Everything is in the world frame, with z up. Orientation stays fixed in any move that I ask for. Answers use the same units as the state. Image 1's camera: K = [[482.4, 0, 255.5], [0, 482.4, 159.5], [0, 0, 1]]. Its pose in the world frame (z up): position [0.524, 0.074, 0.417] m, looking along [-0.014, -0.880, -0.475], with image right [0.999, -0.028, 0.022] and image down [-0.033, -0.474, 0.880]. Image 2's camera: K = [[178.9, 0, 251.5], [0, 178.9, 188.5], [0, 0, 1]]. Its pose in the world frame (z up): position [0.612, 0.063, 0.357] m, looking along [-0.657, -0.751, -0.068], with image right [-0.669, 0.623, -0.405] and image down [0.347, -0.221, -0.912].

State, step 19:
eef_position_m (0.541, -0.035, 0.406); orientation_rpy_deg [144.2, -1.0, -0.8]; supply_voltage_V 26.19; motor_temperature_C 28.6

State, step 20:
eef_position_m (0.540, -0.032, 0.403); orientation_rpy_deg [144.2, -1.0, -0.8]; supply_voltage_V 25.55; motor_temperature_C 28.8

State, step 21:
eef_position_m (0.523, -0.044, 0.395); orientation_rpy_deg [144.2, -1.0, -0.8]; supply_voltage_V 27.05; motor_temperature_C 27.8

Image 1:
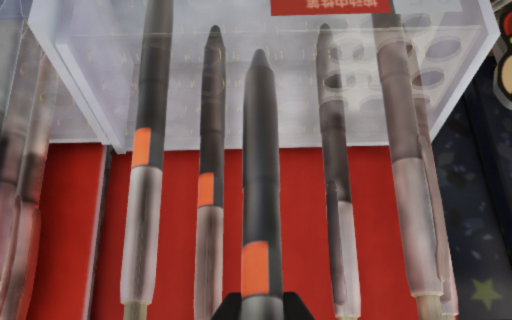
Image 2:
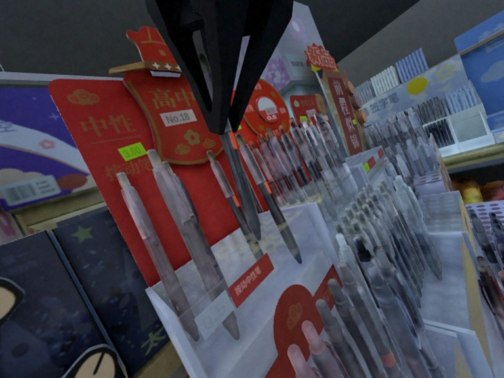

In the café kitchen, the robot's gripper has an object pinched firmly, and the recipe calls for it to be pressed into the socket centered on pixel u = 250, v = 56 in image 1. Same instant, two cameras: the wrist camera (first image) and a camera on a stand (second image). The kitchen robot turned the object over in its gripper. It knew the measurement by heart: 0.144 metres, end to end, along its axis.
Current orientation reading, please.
[144.2, -1.0, -0.8]

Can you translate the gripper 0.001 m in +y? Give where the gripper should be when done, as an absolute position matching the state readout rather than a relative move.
(0.523, -0.043, 0.395)

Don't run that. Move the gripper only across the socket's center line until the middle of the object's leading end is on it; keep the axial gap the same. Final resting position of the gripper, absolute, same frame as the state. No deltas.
(0.520, -0.049, 0.395)

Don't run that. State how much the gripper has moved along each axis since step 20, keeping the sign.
(-0.017, -0.012, -0.008)
